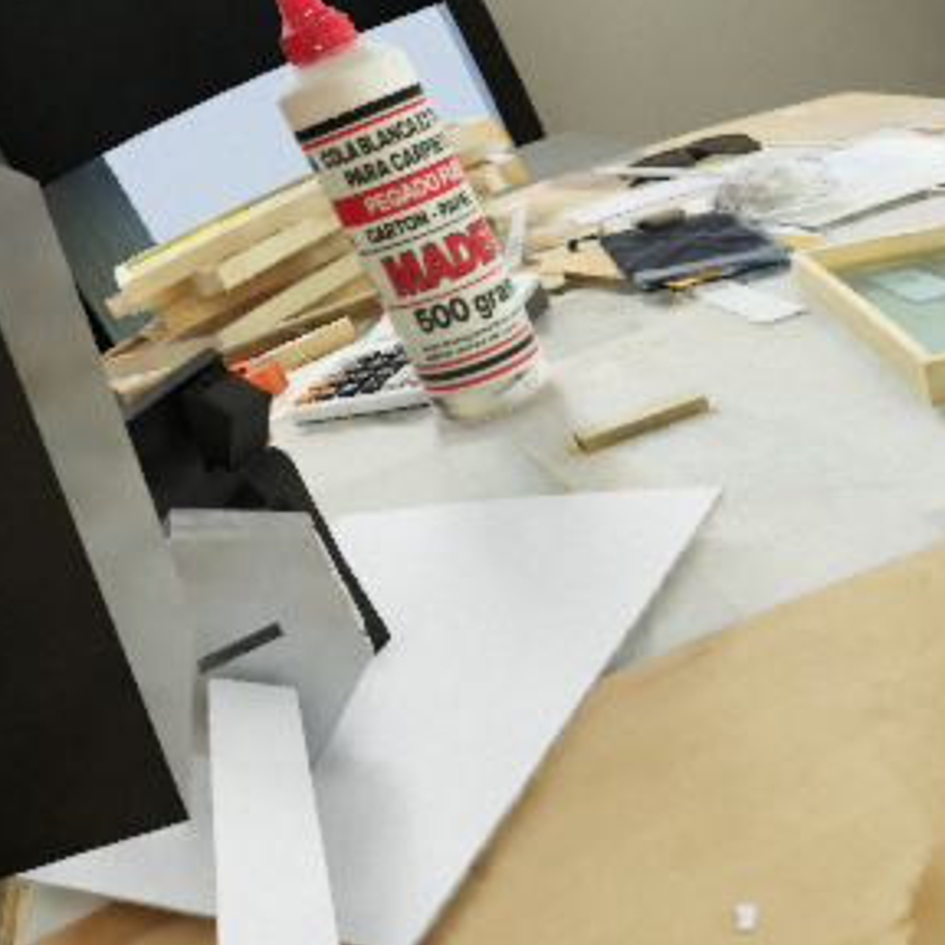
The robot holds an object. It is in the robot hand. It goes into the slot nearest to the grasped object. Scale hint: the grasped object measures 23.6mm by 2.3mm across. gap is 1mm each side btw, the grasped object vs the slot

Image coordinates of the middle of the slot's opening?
(237, 649)
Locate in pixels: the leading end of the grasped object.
(251, 686)
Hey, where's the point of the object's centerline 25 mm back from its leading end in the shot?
(256, 733)
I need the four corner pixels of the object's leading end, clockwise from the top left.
(208, 678), (295, 688), (293, 695), (207, 685)
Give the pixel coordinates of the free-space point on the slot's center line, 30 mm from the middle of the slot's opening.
(244, 701)
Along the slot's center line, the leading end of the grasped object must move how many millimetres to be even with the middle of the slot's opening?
3 mm
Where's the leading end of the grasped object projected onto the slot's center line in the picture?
(238, 654)
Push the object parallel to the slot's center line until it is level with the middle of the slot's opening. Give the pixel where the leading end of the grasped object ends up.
(250, 681)
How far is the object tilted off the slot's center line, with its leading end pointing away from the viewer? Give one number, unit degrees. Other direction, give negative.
-1
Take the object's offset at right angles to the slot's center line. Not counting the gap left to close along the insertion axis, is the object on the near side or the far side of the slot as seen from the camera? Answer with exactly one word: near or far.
far
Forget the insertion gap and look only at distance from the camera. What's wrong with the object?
Too far from the camera.
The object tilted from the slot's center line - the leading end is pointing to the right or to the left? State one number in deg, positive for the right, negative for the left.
1
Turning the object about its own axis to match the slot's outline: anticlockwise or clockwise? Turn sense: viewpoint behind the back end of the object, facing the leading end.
anticlockwise
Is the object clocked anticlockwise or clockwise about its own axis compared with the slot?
clockwise
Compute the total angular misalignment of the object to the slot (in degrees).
1
